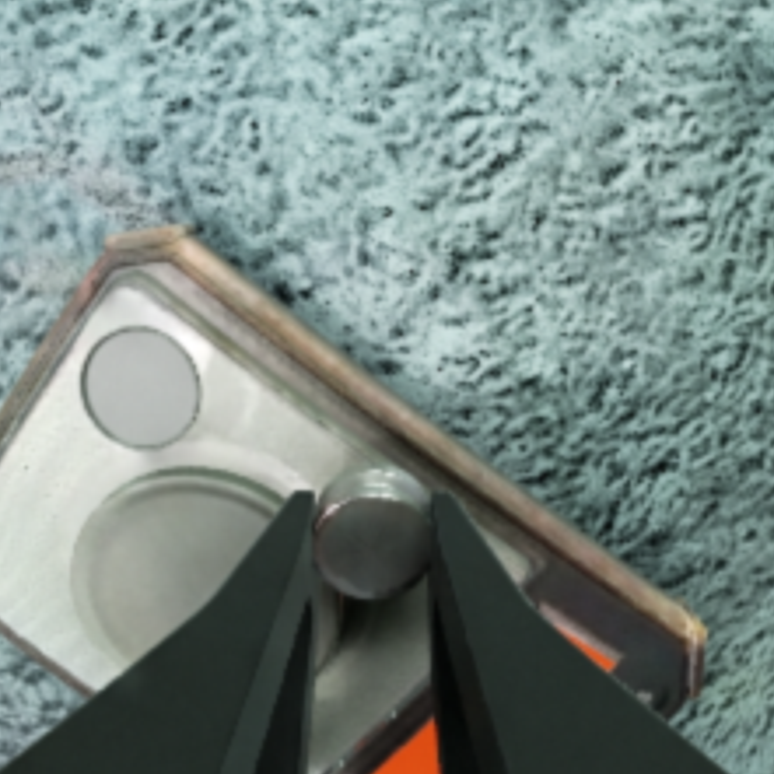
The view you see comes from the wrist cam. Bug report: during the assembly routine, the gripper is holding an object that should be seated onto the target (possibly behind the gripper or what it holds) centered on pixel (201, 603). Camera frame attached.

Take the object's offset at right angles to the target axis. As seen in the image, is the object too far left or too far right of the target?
Too far right
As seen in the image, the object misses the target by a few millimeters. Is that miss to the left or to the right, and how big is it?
To the right, 21.8 mm
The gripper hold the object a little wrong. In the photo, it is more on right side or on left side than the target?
Right side
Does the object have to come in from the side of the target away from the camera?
No
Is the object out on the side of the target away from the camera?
No
